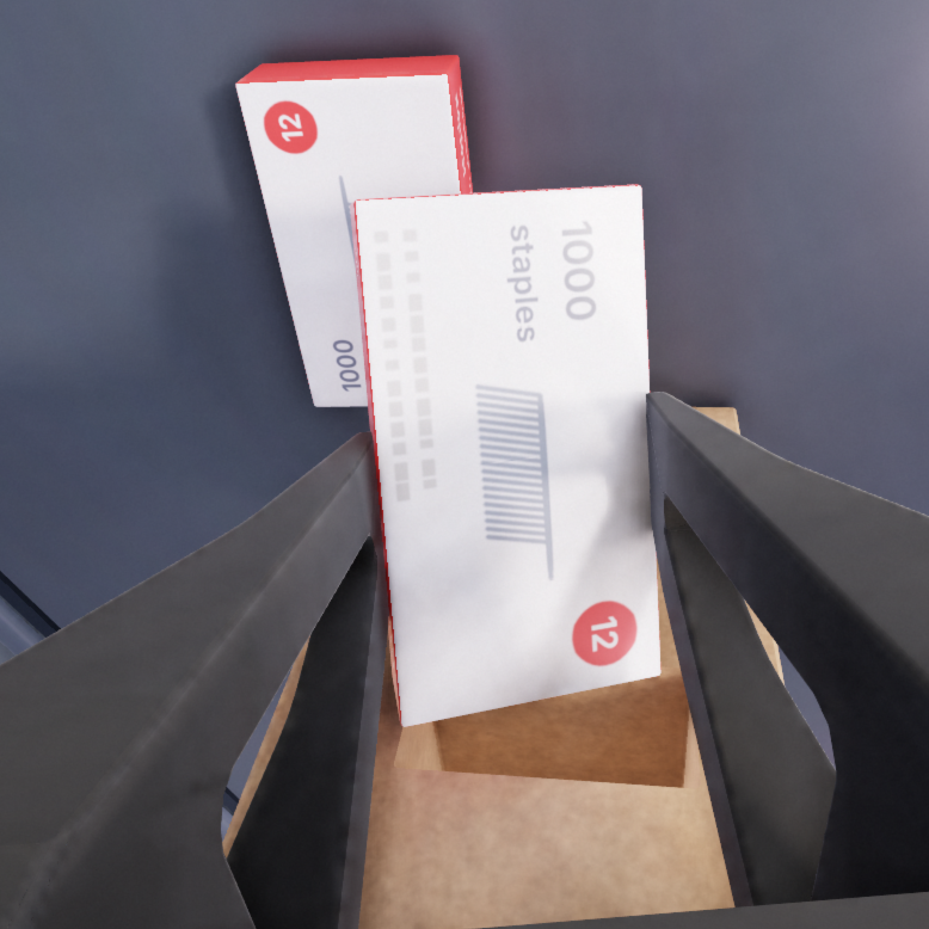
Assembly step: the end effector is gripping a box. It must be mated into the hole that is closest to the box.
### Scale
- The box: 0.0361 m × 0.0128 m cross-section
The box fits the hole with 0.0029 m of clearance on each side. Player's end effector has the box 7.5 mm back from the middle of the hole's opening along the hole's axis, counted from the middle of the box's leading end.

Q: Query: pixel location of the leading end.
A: (525, 677)
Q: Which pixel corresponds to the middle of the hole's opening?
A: (549, 715)
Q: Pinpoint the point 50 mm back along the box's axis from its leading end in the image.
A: (502, 326)
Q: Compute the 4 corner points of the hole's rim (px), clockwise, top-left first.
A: (421, 653), (692, 668), (700, 789), (392, 767)
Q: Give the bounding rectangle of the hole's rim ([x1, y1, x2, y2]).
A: [392, 653, 700, 789]
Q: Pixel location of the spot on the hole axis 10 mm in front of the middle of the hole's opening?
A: (546, 671)
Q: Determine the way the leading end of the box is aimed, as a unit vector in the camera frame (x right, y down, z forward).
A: [0.06, 0.99, 0.15]
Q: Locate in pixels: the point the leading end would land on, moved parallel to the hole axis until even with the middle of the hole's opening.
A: (528, 710)
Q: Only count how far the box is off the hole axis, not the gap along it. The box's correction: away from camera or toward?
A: Toward the camera.
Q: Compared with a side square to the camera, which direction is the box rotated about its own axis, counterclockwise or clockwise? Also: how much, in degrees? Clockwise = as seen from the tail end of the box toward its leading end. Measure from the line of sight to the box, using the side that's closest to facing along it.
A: Counterclockwise, 12 degrees
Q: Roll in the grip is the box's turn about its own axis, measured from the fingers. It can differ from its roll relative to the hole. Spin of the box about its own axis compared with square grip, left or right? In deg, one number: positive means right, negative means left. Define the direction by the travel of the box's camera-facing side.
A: 13
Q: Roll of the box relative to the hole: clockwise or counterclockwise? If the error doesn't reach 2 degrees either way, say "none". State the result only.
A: Counterclockwise
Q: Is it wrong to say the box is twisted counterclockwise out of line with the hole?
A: No
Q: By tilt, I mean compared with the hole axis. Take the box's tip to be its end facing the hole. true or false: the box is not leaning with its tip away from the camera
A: true
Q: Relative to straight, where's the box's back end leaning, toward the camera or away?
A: It's leaning away from the camera.
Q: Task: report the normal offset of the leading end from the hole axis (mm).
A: 3.2 mm
